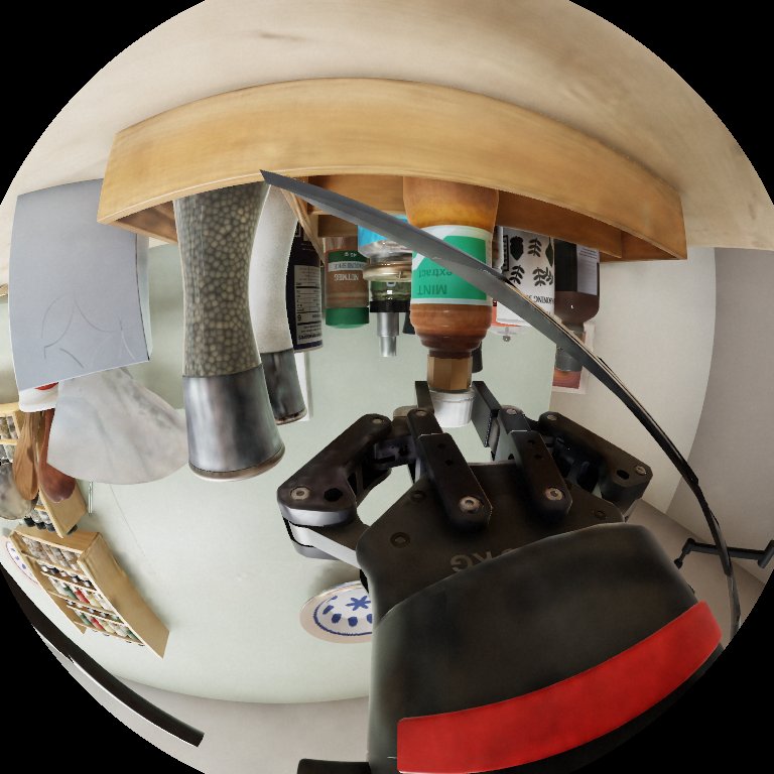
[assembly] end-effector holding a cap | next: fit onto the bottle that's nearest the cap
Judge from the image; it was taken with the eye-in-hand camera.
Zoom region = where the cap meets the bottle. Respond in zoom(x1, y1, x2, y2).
zoom(400, 340, 510, 450)
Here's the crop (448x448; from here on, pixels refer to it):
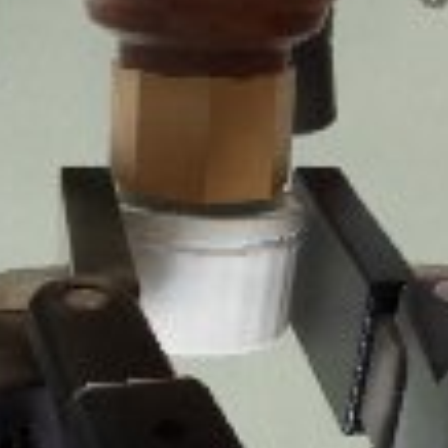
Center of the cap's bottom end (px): (198, 195)
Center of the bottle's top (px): (199, 180)
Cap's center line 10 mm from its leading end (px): (195, 264)
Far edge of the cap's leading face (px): (199, 176)
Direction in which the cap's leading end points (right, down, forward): [0.01, -0.98, -0.20]
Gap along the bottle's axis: 3.1 mm
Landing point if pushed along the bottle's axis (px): (199, 174)
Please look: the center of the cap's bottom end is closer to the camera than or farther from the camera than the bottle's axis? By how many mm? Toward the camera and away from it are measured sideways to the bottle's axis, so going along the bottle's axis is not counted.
Unclear from this view: probably between 4.0 mm closer and 6.0 mm farther. I'd look again from closer, or from another side.
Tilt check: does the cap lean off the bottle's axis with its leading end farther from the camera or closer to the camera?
Farther
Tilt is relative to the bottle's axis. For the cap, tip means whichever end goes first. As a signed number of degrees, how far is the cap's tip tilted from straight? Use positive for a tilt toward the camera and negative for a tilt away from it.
-4°
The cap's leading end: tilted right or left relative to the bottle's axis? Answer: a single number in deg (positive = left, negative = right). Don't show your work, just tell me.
0
